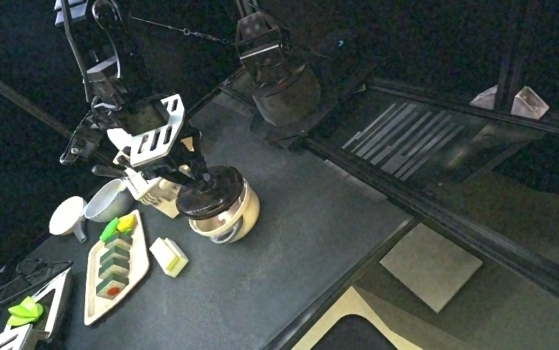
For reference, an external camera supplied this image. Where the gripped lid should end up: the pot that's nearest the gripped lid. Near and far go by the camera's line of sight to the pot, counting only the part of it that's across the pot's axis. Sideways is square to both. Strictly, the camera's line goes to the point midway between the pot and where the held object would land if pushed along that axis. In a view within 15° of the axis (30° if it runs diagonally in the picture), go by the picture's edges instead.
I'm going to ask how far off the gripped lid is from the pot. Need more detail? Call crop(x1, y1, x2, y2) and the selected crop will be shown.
crop(160, 130, 290, 260)
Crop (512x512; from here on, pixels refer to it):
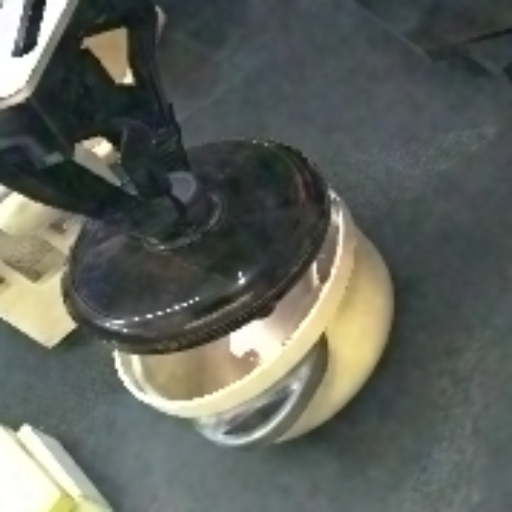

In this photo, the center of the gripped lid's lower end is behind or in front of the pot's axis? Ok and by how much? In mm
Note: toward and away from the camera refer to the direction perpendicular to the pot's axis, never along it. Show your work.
Leading end at (200, 241), pot at (225, 277)
Gap along the axis ≈ 14.8 mm
Pushed straight on, it lands at (222, 260)
Its miss has a component of 13.9 px away from the viewer
Scale that way ≈ 1.4 px/mm
Offset = 13.9 / 1.4 = 9.9 mm
So: behind, 9.9 mm

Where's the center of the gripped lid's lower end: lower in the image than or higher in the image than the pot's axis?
higher

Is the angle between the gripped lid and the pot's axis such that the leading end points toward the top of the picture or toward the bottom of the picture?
down

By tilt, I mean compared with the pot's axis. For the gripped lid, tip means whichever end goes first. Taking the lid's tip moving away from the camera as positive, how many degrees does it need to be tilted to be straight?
-6°

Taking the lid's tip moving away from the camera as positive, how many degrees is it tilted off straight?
6°
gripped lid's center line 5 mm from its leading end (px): (195, 233)
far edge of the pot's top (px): (167, 228)
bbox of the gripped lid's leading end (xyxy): [69, 147, 330, 355]
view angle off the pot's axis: 53 degrees
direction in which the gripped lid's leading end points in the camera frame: [0.23, 0.70, 0.67]
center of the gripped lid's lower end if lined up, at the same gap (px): (202, 259)
